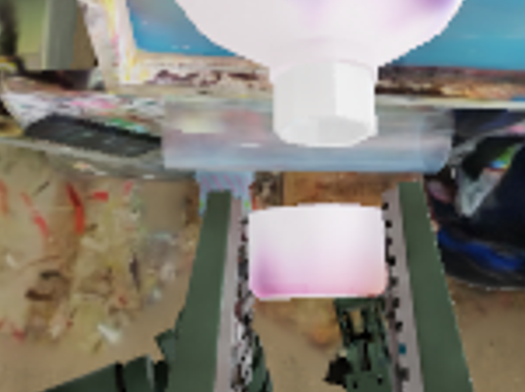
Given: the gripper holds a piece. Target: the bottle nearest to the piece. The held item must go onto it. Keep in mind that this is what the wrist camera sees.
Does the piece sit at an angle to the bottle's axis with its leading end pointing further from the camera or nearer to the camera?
Nearer
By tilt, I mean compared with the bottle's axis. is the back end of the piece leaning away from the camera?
yes
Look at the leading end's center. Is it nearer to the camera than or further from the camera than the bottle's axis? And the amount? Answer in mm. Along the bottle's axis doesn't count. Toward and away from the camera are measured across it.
Can't tell exactly from this view: somewhere between 14.0 mm nearer and 3.0 mm nearer. A closer look or another angle would help.
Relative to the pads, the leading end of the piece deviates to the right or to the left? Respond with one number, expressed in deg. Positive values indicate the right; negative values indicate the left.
0
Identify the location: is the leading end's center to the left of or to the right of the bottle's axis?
Left
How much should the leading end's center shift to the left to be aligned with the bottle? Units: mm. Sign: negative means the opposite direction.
-2.4
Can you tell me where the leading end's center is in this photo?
(315, 214)
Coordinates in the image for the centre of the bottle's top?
(325, 132)
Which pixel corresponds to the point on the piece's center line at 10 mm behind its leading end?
(317, 265)
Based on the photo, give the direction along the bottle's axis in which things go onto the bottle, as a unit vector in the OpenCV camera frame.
[-0.01, -0.93, 0.37]
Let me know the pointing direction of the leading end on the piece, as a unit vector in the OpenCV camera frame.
[-0.03, -0.95, 0.31]
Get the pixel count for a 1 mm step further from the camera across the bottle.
1.4
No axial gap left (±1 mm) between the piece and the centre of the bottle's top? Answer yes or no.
No
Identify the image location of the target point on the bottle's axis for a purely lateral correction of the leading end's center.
(327, 219)
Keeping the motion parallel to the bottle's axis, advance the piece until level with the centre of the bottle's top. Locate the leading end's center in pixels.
(314, 124)
